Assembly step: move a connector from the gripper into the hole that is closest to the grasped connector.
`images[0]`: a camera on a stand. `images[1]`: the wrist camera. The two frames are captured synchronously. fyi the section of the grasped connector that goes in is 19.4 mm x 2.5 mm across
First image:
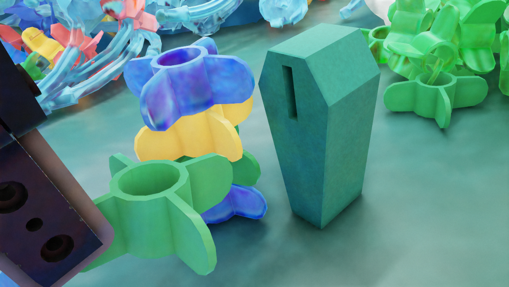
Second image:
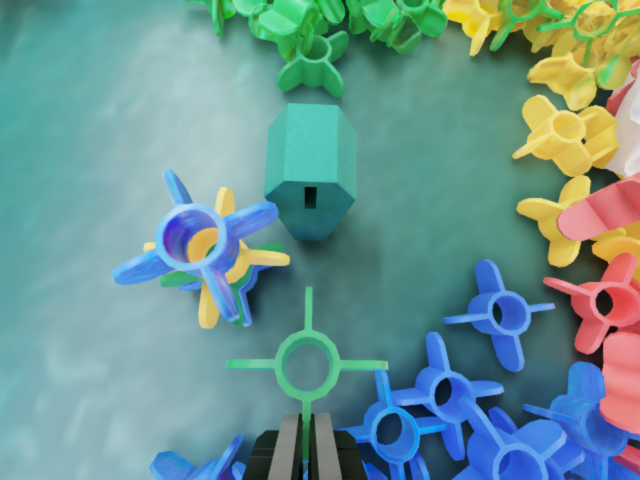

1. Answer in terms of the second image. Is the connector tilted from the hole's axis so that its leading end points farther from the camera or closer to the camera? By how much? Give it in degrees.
10° farther

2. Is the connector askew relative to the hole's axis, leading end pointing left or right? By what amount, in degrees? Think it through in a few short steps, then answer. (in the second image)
Leading end at (309, 288)
50 mm back along its center line: (306, 437)
If it were straight, that would be at (304, 430)
The difference has a component of 1.4 px right
At about 2.94 px/mm, that's 1.4 / 2.94 = 0.5 mm
Its back end leans asin(0.5 / 50) = 1° that way, so its leading end points left
Answer: 1° left

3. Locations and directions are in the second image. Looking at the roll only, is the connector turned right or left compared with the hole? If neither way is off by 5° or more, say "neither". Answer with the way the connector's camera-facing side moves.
neither

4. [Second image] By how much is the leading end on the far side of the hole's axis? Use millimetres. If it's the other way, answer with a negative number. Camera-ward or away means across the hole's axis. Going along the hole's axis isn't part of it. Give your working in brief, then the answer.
The second image: leading end at (309, 288), hole at (310, 198)
The first image: leading end at (230, 171), hole at (290, 94)
Let g be the gap along the axis, d the offset away from the second image's camera, and s the offset to the right in the second image
s ≈ 0.7 mm
In the second image it looks 35.0 mm out along the axis: 0.93 g + 0.38 d = 35.0
In the first image it looks 11.9 mm across the axis (down is positive): 0.82 d + 0.58 s = 11.9
Solving: g = 31.9 mm, d = 14.0 mm
Answer: 14.0
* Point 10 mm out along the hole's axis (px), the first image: (270, 106)
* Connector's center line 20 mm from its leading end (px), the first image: (178, 195)
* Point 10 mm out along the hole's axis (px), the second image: (309, 224)
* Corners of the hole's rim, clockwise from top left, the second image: (303, 186), (317, 187), (315, 208), (304, 208)
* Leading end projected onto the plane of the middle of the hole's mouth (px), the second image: (311, 211)
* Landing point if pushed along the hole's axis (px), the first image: (295, 127)

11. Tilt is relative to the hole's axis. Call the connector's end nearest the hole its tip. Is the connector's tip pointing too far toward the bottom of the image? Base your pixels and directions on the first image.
Yes
